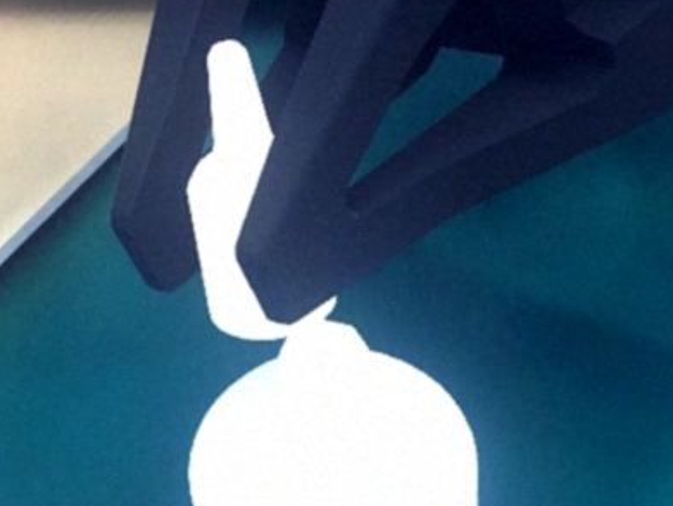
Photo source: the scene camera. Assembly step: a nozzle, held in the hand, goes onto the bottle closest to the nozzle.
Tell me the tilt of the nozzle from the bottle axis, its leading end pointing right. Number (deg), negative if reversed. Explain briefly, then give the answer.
Leading end at [273, 302]
30 mm back along its center line: [237, 97]
If it were straight, that would be at [253, 130]
The difference has a component of 13.7 px left
At about 8.4 px/mm, that's 13.7 / 8.4 = 1.6 mm
Its top leans asin(1.6 / 30) = 3° that way, so its leading end points right
So: 3
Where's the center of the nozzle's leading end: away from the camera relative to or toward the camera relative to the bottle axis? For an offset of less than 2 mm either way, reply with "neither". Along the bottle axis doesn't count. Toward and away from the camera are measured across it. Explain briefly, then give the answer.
Leading end at [273, 302], bottle at [323, 353]
Gap along the axis ≈ 18.3 mm
Pushed straight on, it lands at [283, 388]
Its miss has a component of 30.9 px toward the camera
Scale that way ≈ 5.37 px/mm
Offset = 30.9 / 5.37 = 5.8 mm
So: toward
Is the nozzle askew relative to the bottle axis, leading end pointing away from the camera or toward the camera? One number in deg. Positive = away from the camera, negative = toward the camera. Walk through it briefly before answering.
Leading end at [273, 302]
30 mm back along its center line: [237, 97]
If it were straight, that would be at [253, 130]
The difference has a component of 40.4 px away from the camera
At about 5.6 px/mm, that's 40.4 / 5.6 = 7.2 mm
Its top leans asin(7.2 / 30) = 14° that way, so its leading end points toward the camera
So: -14
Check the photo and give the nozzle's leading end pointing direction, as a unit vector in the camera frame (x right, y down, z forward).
[0.12, 0.78, 0.62]
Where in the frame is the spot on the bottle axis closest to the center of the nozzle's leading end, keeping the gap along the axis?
[316, 266]
